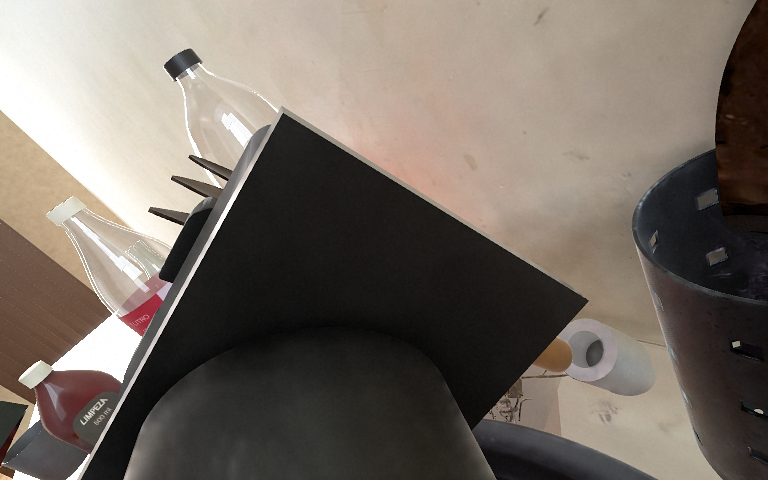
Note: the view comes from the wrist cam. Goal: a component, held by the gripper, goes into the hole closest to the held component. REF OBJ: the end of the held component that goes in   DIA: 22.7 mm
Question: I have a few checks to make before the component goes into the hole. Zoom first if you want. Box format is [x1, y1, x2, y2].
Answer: [520, 290, 650, 420]
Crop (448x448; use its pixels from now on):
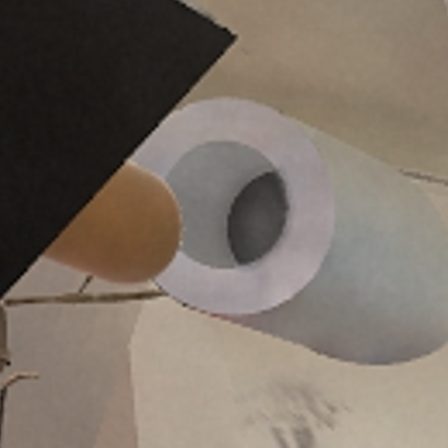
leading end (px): (134, 229)
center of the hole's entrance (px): (221, 203)
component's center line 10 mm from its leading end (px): (103, 215)
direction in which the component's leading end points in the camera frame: [0.80, 0.40, 0.45]
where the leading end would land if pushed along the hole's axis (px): (228, 263)
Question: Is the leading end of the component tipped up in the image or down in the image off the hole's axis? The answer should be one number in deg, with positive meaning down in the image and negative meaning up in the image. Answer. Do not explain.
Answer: 2
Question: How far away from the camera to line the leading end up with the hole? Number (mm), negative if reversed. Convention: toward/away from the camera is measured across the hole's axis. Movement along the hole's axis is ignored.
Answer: 4.9
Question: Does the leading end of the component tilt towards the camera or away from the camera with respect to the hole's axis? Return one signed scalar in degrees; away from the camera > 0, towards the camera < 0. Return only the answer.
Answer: -2
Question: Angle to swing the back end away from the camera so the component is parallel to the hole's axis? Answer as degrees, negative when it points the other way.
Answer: -2
